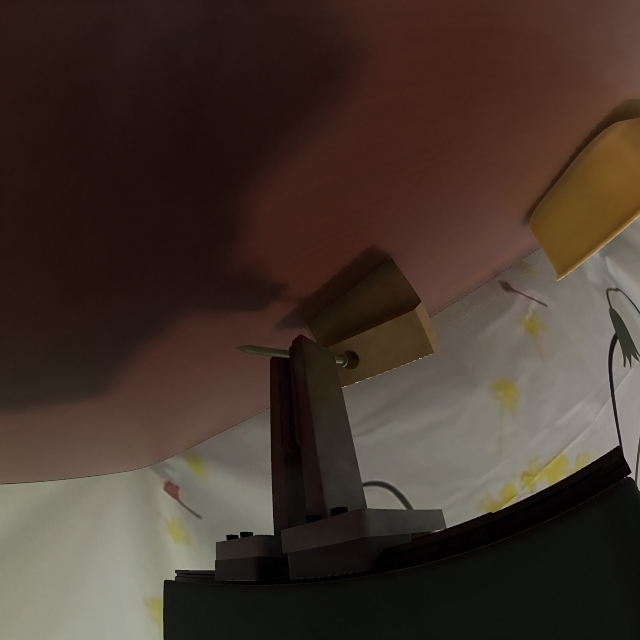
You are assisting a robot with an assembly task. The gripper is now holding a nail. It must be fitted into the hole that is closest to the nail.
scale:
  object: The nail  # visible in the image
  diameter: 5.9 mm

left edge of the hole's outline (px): [340, 358]
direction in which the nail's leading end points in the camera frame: [0.63, 0.16, 0.76]
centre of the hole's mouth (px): [349, 359]
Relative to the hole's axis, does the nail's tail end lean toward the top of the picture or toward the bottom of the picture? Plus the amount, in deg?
18° up
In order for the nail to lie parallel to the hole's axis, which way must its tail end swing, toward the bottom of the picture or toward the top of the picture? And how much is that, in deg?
18° down
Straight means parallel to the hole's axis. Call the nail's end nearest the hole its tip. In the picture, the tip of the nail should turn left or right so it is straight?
left
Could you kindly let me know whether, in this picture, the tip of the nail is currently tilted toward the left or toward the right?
The tip is tilted toward the right.
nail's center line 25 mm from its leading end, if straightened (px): [320, 379]
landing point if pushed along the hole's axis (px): [344, 359]
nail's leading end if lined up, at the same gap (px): [348, 361]
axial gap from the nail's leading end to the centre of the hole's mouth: 2.0 mm
